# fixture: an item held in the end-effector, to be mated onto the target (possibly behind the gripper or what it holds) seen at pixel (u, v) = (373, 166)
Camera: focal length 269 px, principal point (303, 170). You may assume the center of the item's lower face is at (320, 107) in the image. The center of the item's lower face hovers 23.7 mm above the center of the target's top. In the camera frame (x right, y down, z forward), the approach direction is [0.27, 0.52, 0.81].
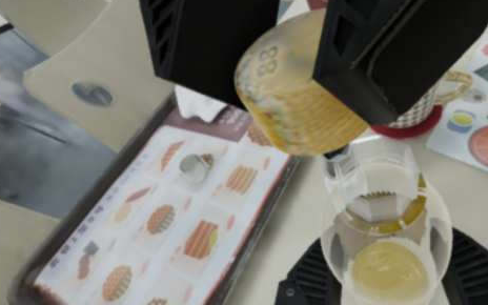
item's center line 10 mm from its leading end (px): (306, 74)
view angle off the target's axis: 32 deg
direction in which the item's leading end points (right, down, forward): [0.35, 0.54, 0.77]
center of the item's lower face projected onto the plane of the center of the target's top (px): (336, 159)
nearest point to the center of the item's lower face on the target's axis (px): (367, 112)
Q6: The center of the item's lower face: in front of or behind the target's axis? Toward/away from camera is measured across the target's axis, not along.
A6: behind
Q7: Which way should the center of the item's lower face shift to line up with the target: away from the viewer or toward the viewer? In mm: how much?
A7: toward, 6 mm
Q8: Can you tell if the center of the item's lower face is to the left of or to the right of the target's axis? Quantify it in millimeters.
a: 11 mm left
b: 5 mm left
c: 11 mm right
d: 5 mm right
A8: a
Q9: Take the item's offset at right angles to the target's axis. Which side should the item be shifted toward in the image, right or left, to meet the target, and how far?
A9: Right, 11 mm
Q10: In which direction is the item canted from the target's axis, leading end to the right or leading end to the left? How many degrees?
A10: right, 4 deg
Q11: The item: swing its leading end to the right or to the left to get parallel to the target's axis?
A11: left
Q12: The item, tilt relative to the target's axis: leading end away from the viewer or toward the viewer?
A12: toward
